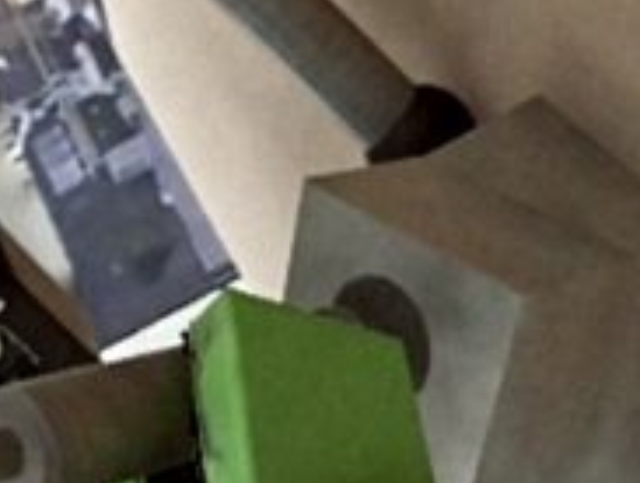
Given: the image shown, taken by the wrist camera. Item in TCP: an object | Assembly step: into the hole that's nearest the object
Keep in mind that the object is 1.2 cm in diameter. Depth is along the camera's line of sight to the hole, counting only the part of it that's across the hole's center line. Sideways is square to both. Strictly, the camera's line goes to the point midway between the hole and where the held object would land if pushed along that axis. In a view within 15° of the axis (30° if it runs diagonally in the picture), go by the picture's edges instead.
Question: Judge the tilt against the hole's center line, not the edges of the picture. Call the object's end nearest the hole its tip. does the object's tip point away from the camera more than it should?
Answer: yes
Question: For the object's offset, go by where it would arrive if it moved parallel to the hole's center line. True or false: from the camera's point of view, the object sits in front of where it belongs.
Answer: True
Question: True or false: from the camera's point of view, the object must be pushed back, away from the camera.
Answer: True
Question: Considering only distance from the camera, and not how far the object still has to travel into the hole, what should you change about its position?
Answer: Move it farther from the camera
